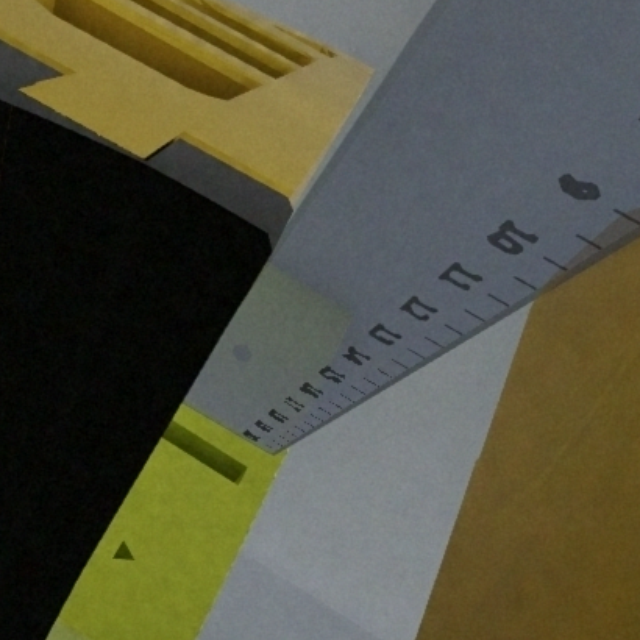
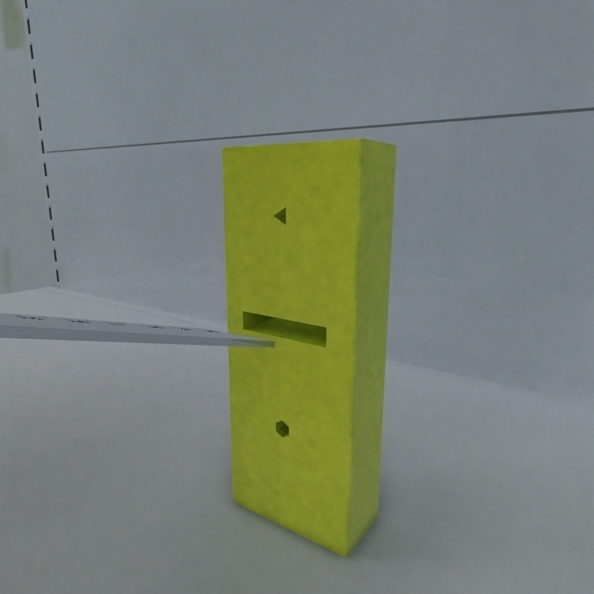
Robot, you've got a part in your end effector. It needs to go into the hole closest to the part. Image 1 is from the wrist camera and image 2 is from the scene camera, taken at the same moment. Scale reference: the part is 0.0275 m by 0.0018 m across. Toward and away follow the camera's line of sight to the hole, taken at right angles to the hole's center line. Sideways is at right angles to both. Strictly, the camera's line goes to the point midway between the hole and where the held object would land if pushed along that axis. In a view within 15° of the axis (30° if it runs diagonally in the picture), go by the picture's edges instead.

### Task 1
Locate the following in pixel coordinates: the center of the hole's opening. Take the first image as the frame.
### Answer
(189, 442)
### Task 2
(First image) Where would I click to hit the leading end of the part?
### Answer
(224, 423)
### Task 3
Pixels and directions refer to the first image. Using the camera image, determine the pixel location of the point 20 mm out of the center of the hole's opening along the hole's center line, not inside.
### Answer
(215, 404)
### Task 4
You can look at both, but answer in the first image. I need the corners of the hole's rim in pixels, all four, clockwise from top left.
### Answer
(141, 400), (247, 467), (238, 485), (130, 417)
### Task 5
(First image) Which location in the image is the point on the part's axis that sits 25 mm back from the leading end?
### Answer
(252, 397)
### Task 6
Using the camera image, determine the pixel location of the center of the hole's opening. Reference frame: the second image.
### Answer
(282, 328)
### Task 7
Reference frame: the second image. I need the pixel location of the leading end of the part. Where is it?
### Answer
(237, 337)
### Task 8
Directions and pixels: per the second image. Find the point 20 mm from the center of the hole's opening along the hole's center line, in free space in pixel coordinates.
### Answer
(239, 345)
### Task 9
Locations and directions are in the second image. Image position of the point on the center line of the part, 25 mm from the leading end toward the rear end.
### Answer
(169, 333)
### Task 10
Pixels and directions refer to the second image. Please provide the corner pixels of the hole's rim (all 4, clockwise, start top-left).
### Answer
(242, 311), (326, 327), (326, 347), (243, 329)
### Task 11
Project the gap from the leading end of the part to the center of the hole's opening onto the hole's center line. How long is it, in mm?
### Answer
16 mm
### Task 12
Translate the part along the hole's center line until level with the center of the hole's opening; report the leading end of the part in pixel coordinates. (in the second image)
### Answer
(271, 325)
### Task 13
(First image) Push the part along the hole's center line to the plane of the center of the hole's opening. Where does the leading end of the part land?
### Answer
(203, 452)
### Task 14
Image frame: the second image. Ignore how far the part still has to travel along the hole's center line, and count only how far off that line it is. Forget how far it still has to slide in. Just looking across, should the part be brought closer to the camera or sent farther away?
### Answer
closer
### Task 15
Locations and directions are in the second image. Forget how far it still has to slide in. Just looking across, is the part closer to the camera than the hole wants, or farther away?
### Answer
farther away
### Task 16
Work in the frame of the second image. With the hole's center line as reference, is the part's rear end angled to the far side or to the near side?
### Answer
near side
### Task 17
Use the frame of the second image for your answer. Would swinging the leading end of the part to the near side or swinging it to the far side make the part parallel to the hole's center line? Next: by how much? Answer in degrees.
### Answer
6° to the near side
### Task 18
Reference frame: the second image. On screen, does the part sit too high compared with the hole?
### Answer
Yes
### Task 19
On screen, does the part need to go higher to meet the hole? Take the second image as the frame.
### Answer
No
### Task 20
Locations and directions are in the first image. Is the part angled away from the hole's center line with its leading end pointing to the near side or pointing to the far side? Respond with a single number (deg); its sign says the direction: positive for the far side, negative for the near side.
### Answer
17
